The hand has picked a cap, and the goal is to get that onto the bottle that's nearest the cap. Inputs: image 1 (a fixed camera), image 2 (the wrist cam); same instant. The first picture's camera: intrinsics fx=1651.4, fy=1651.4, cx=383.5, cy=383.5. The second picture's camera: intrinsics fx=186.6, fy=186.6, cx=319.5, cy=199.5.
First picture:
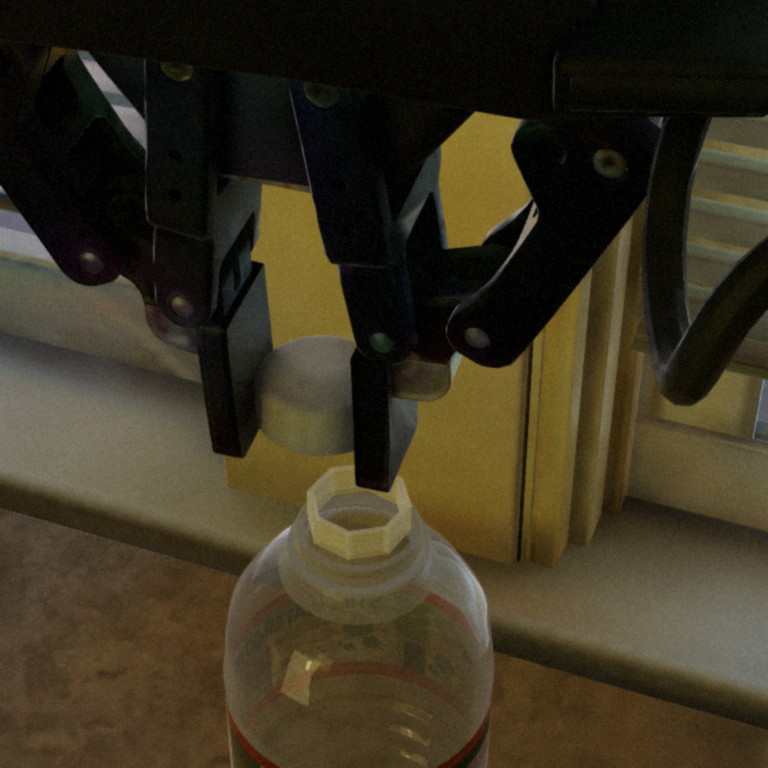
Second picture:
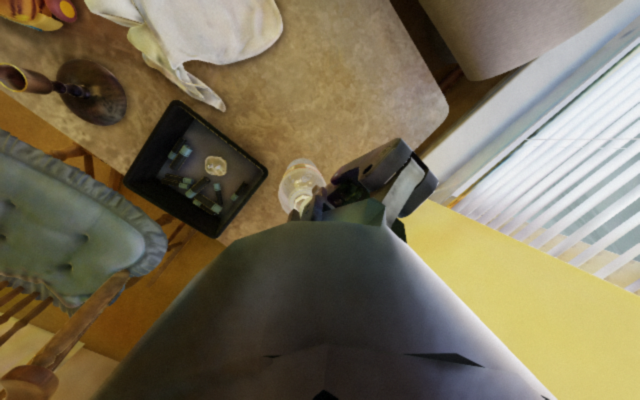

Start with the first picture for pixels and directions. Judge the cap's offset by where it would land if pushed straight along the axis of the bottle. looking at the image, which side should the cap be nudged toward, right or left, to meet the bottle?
right

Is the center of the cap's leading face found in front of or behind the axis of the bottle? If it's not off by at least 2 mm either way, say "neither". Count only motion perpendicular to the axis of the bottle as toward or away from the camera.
behind

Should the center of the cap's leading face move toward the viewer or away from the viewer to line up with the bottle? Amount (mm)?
6 mm toward

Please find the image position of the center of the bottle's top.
(358, 498)

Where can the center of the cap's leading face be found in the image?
(322, 412)

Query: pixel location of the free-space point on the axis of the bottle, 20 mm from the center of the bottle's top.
(358, 429)

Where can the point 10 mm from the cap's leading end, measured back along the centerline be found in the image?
(321, 375)

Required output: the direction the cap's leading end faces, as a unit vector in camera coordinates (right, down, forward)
[-0.01, 0.77, 0.64]

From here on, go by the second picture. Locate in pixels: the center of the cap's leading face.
(314, 210)

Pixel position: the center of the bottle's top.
(304, 207)

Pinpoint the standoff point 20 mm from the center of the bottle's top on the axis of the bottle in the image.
(305, 215)

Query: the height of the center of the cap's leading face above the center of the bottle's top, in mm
19

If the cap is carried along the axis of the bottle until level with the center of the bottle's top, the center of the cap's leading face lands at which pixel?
(313, 203)

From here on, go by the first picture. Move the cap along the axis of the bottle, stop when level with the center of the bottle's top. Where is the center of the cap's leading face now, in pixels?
(323, 478)
